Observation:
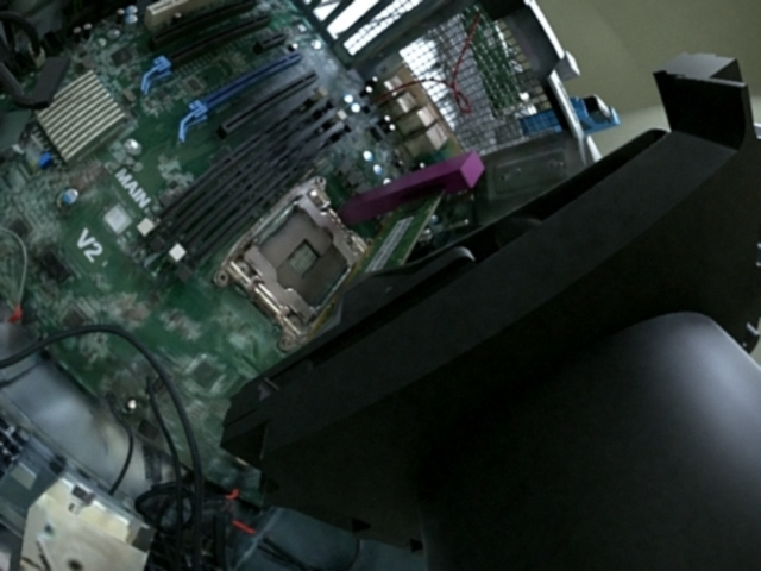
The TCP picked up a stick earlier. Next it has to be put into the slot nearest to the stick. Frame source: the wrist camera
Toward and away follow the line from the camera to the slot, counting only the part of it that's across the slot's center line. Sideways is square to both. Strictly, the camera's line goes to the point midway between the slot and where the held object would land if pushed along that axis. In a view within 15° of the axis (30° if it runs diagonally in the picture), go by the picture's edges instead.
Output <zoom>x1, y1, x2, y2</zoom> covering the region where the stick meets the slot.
<zoom>330, 140, 490, 300</zoom>
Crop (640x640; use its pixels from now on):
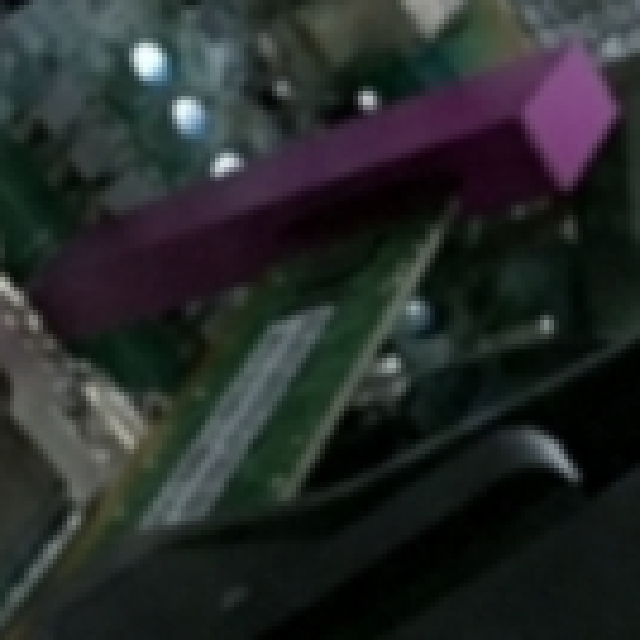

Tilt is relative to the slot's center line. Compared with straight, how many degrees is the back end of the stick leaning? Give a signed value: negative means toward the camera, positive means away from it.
-6°

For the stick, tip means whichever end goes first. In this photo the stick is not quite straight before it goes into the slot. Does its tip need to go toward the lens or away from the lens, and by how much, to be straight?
Toward the lens, 6°

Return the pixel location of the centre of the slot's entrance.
(365, 208)

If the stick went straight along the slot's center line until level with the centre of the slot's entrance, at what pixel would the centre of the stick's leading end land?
(374, 217)

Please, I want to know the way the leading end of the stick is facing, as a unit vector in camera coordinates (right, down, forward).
[0.43, -0.71, 0.56]

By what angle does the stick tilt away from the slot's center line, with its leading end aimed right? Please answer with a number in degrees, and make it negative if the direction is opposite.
-3

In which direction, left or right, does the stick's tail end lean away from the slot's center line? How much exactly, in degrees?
3° right

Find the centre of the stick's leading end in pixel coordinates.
(358, 237)

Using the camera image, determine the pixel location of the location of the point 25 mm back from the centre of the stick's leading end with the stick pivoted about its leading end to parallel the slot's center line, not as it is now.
(263, 357)

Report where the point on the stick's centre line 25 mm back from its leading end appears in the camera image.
(283, 353)
